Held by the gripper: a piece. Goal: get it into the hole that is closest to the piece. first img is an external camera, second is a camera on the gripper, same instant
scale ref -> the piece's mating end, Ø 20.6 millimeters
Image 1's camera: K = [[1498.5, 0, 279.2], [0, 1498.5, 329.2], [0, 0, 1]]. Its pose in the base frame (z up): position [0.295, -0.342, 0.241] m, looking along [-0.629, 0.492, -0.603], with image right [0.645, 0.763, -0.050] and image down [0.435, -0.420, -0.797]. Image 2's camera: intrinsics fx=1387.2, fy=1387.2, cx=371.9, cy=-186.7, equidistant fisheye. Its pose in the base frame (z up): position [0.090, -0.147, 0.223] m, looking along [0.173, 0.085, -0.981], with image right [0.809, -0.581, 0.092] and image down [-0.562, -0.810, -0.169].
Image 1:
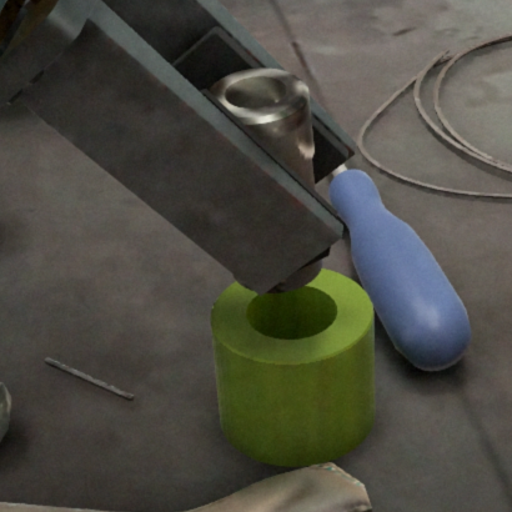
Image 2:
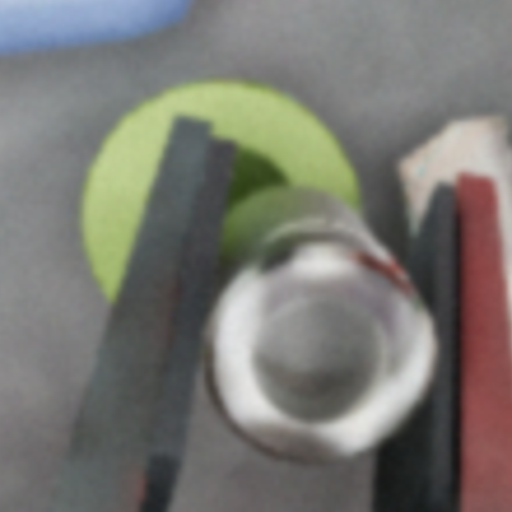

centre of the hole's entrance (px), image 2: (221, 220)

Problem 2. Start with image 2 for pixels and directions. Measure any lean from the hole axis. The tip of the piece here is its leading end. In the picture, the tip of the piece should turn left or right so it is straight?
right
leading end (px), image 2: (292, 265)
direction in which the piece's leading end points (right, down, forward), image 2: [-0.12, 0.12, 0.98]
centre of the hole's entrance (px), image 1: (291, 311)
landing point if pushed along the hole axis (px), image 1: (281, 335)
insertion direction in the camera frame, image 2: [-0.09, 0.17, 0.98]
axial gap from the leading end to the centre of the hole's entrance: 19.9 mm
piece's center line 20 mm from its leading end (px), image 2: (304, 300)

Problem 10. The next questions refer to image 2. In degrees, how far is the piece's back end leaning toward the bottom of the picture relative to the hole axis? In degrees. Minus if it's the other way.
3

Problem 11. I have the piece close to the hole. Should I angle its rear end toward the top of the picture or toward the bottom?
Top
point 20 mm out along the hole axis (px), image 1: (287, 240)

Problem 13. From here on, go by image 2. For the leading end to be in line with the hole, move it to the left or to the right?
left

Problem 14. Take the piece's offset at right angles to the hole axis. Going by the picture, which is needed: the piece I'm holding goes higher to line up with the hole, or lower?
higher

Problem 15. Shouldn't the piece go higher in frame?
Yes
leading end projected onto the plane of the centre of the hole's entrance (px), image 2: (287, 243)
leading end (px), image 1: (277, 265)
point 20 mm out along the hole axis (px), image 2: (218, 240)
